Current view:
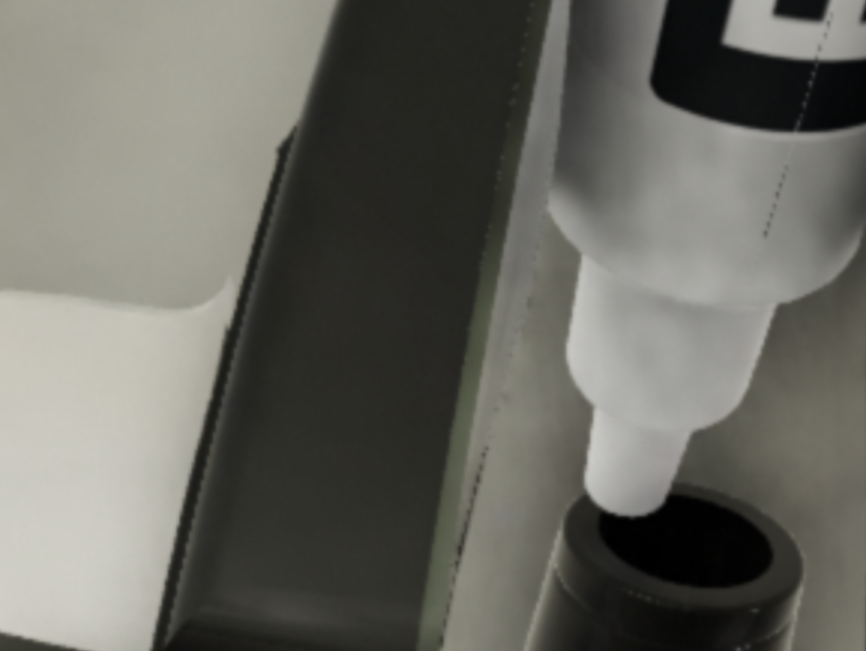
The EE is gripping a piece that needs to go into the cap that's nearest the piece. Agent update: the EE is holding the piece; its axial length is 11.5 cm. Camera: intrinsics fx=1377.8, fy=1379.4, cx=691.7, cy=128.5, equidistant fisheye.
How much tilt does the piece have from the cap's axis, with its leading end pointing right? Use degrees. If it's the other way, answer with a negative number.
-2

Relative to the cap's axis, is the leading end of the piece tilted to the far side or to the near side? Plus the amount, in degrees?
22° to the far side

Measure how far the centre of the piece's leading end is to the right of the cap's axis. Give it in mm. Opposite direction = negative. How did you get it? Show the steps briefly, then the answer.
Leading end at (624, 493), cap at (685, 538)
Gap along the axis ≈ 1.3 mm
Pushed straight in, it lands at (620, 510)
Its miss has a component of 70.2 px left
Scale that way ≈ 16.1 px/mm
Offset = 70.2 / 16.1 = 4.4 mm
=> -4.4

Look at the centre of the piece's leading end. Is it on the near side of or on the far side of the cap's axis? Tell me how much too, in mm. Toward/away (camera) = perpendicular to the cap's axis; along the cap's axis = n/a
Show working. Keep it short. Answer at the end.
Leading end at (624, 493), cap at (685, 538)
Gap along the axis ≈ 1.3 mm
Pushed straight in, it lands at (620, 510)
Its miss has a component of 12.8 px to the far side
Scale that way ≈ 7.9 px/mm
Offset = 12.8 / 7.9 = 1.6 mm
=> 1.6 mm to the far side

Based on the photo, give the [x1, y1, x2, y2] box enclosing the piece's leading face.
[582, 460, 665, 526]

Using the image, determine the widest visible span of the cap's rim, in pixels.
178

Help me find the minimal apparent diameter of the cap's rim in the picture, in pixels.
88

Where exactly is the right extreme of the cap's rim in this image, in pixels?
(773, 557)

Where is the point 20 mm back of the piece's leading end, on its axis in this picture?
(685, 258)

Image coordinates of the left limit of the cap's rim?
(598, 518)

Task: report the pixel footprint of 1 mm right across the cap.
16.2

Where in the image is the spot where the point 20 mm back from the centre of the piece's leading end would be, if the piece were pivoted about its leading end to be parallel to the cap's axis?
(690, 192)
